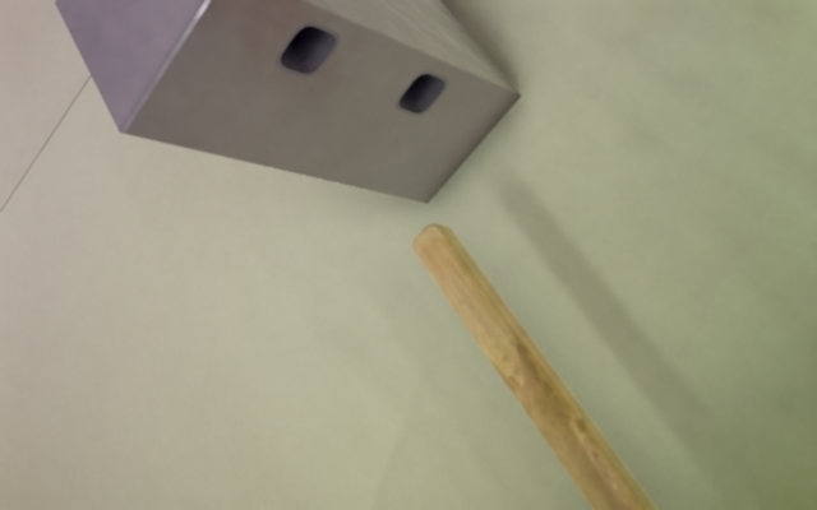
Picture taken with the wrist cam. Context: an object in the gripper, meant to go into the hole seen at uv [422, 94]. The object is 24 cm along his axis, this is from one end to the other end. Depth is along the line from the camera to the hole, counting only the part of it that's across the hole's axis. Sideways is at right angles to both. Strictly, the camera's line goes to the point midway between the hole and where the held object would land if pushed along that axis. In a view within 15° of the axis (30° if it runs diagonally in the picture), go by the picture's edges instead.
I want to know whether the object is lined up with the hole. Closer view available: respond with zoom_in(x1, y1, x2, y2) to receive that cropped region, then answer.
zoom_in(200, 20, 550, 370)
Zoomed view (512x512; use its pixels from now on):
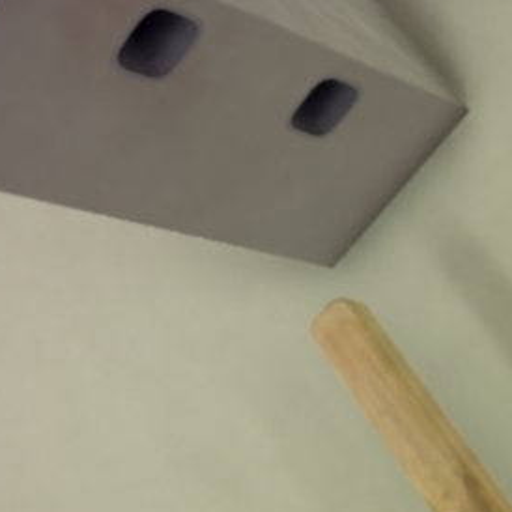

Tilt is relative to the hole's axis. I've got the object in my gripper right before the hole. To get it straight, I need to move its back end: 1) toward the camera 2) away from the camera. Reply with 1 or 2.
1

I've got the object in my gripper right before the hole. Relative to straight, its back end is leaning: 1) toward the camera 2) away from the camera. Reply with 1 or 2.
2
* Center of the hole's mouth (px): (324, 107)
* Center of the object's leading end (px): (332, 312)
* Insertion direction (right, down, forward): [-0.49, -0.72, 0.49]
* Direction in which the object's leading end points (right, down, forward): [-0.51, -0.73, 0.45]
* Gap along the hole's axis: 27.5 mm
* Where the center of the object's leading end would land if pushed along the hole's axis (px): (236, 174)
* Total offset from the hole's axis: 15.5 mm
